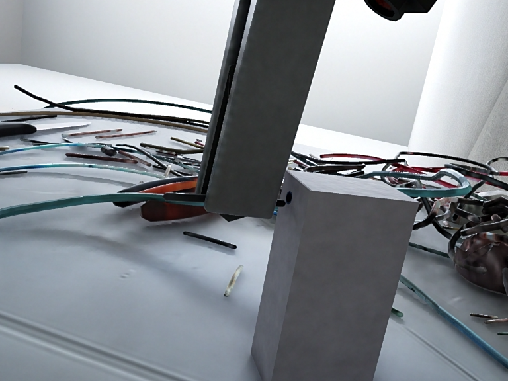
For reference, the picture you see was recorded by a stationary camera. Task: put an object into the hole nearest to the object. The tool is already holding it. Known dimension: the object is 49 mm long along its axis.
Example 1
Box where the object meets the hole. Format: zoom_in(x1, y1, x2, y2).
zoom_in(240, 140, 340, 240)
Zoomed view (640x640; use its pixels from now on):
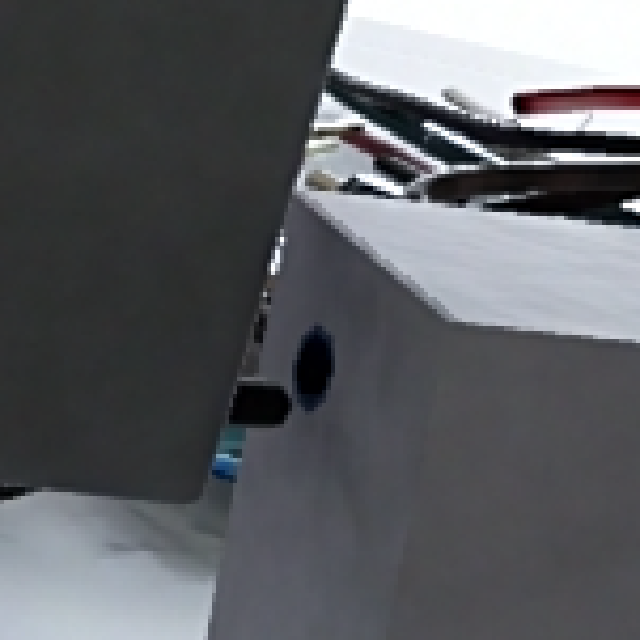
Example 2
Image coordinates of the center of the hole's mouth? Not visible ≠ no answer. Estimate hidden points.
(313, 368)
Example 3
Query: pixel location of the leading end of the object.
(295, 406)
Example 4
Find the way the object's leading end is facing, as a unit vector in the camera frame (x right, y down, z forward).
[0.92, 0.06, 0.39]
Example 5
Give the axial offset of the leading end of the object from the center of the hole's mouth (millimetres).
1.3 mm
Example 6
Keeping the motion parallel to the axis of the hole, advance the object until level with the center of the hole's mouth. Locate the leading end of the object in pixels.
(314, 408)
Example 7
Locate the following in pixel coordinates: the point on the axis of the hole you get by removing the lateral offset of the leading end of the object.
(293, 366)
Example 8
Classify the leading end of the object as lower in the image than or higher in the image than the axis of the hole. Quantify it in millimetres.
Lower, 2.4 mm
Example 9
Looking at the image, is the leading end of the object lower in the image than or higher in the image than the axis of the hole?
Lower
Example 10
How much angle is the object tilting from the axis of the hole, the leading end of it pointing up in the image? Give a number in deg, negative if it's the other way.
+2
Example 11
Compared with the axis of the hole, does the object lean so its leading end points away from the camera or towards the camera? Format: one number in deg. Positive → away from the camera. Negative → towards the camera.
+7
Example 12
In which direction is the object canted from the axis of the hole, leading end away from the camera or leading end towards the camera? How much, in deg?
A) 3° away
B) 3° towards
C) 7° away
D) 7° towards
C
